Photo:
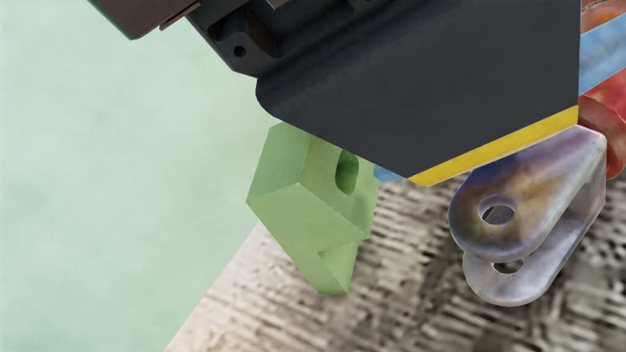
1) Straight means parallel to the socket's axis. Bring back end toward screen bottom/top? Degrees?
Toward screen bottom, 8.5°

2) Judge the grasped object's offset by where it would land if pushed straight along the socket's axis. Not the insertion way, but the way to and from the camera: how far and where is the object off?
5.3 mm too far from the camera

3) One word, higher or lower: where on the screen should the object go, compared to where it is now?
higher

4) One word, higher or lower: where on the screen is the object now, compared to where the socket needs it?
lower

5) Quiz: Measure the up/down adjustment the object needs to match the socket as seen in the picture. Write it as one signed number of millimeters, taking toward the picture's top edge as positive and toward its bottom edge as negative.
+3.6 mm

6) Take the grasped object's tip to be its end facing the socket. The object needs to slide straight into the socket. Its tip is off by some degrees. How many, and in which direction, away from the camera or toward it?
12.8 degrees, toward the camera.

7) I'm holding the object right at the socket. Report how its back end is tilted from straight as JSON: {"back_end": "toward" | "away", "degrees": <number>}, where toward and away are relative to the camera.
{"back_end": "away", "degrees": 12.8}
